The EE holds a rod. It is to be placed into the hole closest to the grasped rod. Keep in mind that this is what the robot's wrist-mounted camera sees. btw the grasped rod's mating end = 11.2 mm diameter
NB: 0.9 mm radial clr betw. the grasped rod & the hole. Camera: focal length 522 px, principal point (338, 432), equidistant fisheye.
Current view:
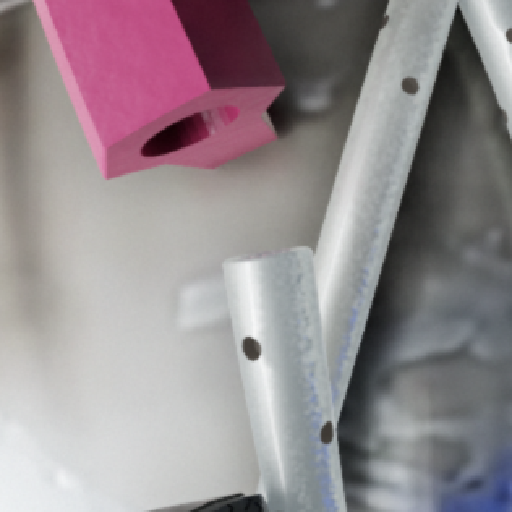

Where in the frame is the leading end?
(266, 252)
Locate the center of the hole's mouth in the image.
(190, 131)
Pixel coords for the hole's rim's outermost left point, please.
(141, 155)
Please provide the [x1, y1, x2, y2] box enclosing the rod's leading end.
[221, 246, 312, 260]
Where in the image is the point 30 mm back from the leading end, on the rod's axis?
(300, 470)
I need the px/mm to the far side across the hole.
2.1
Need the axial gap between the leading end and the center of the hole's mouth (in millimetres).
18.1 mm
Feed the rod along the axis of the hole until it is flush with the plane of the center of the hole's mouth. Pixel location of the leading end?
(209, 123)
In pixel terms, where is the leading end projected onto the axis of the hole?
(247, 261)
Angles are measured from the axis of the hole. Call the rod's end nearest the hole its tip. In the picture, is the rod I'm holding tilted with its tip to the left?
No
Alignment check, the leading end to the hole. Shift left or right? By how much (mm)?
left, 2.5 mm
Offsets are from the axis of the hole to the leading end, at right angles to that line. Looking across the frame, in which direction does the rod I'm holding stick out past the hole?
To the right.
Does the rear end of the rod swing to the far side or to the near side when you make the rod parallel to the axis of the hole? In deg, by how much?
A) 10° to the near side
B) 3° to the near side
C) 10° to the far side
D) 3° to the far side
B
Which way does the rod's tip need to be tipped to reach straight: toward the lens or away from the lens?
Away from the lens, by 3°.
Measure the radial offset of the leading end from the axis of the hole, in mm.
2.5 mm
